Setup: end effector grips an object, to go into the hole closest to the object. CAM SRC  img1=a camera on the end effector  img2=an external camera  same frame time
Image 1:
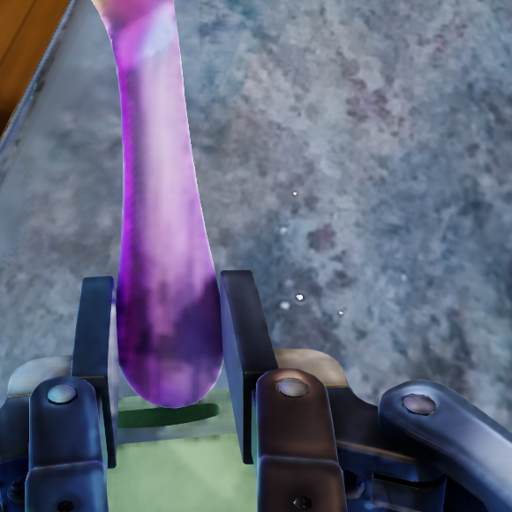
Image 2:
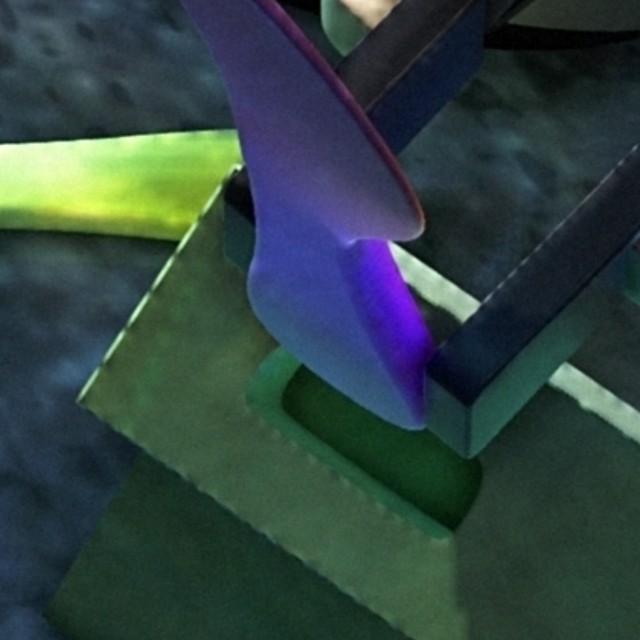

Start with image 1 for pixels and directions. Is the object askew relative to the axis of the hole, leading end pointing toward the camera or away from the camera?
Away

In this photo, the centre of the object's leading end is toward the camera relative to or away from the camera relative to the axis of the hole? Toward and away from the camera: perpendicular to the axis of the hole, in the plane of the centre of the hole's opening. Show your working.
Image 1: leading end at [177, 401], hole at [158, 416]
Image 2: leading end at [360, 363], hole at [371, 425]
Let g be the gap along the axis, d the offset away from image 1's camera, and s the offset to the right in image 1
s ≈ 4.6 mm
In image 1 it looks 3.0 mm out along the axis: 0.95 g + 0.32 d = 3.0
In image 2 it looks -6.8 mm across the axis (down is positive): 0.85 d - 0.52 s = -6.8
Solving: g = 4.9 mm, d = -5.2 mm
So: Toward
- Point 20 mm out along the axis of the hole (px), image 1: [151, 331]
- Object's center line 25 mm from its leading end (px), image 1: [168, 299]
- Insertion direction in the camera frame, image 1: [0.09, 0.99, 0.05]
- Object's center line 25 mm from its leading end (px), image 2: [346, 313]
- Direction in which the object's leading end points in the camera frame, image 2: [0.11, 0.21, 0.97]
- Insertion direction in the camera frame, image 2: [0.26, 0.04, 0.96]
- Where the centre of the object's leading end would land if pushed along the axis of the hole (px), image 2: [369, 364]
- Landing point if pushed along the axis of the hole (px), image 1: [179, 423]
